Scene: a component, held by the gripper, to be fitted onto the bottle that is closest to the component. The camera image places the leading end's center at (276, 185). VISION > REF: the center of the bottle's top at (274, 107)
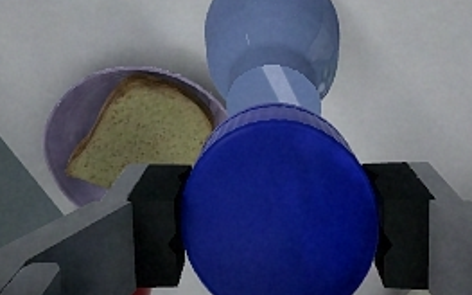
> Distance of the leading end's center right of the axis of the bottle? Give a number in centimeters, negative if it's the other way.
-0.02

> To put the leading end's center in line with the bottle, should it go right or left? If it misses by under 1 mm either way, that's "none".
none

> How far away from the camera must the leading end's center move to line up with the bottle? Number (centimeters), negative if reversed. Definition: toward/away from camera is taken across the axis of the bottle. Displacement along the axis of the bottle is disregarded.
0.59

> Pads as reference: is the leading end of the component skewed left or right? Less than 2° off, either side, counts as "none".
none

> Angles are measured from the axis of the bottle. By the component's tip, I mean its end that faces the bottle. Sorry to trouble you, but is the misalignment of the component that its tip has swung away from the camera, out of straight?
Yes

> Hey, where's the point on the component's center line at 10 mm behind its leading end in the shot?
(276, 203)

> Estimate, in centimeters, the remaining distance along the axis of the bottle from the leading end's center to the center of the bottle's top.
4.30 cm

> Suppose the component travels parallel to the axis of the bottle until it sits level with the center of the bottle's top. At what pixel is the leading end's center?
(273, 93)

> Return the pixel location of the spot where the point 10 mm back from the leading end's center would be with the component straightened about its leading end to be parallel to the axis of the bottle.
(277, 220)

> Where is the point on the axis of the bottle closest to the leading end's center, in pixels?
(277, 204)
